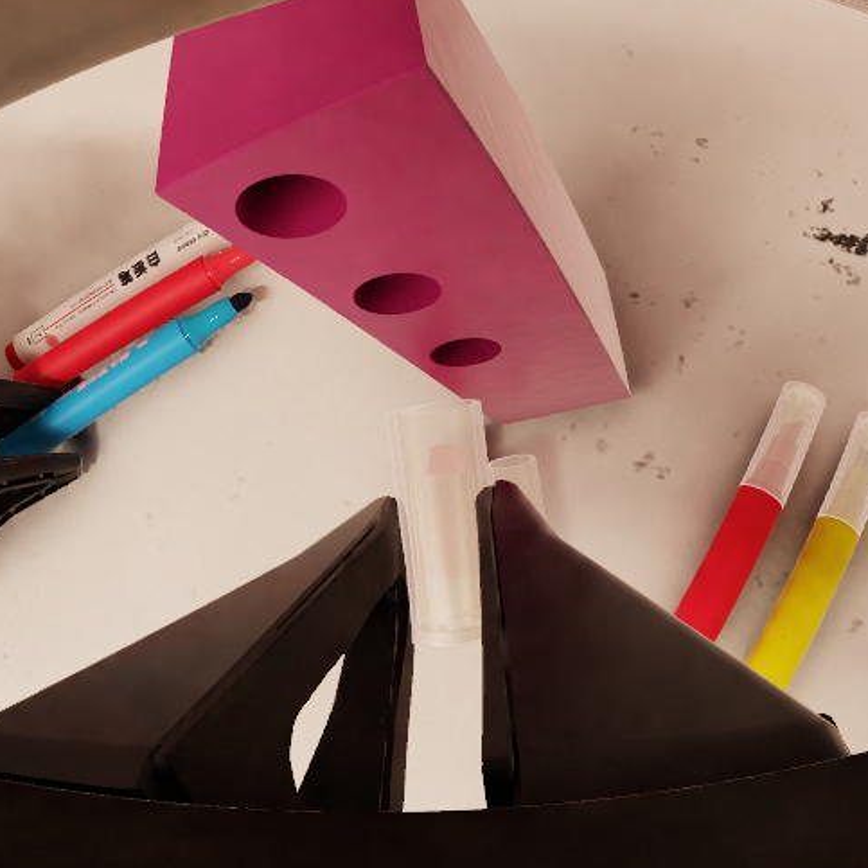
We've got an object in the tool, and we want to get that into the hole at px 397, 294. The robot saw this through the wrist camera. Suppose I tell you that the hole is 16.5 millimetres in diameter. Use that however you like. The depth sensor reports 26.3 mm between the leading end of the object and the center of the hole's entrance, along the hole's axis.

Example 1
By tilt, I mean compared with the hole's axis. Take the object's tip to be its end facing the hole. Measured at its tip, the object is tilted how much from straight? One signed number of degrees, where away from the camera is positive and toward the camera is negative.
-12°
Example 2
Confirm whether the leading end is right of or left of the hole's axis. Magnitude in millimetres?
right, 4 mm
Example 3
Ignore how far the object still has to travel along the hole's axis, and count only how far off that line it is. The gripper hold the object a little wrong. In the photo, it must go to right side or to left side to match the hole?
Left side
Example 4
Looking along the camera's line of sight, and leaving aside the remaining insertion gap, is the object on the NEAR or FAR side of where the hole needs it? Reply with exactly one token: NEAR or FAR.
NEAR
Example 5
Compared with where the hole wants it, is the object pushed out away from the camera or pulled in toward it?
Pulled in
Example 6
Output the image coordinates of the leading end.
x=432, y=407
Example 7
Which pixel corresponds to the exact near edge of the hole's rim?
x=394, y=273
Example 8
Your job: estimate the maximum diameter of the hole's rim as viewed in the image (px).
89 px
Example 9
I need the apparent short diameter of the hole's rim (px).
41 px
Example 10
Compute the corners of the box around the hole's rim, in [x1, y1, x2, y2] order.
[353, 272, 441, 314]
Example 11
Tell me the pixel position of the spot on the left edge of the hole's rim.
x=353, y=299
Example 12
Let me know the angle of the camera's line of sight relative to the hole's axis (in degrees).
62°
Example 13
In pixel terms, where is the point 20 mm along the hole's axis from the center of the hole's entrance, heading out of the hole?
x=407, y=396
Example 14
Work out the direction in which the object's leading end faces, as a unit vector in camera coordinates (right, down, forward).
[-0.11, -0.99, 0.05]
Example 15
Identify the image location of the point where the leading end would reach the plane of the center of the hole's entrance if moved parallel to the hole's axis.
x=416, y=261
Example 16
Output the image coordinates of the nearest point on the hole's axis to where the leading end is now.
x=410, y=430
